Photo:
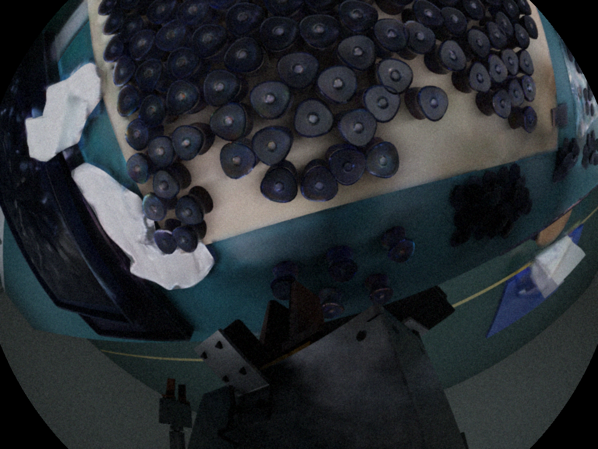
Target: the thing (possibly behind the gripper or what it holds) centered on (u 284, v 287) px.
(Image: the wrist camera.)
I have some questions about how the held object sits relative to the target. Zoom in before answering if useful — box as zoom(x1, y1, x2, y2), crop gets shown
zoom(230, 220, 330, 320)
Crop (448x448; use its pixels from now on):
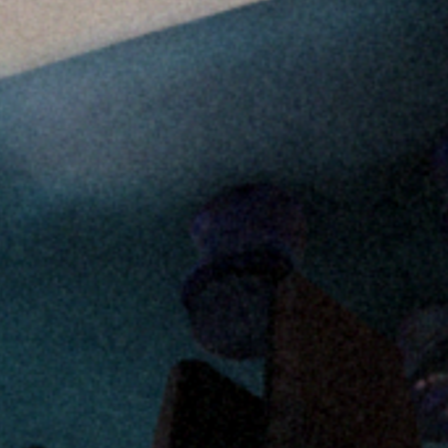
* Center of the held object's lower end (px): (243, 318)
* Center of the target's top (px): (244, 302)
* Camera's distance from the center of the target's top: 18.4 cm
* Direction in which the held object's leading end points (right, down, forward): [0.01, -0.38, 0.92]
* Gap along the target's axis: 4.7 mm
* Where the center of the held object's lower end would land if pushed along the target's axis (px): (245, 300)

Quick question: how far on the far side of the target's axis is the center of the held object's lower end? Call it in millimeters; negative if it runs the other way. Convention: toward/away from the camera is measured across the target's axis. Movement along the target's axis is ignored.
-0.4

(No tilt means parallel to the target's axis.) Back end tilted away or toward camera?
toward

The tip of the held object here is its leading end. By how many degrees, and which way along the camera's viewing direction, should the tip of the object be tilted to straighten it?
6° toward the camera
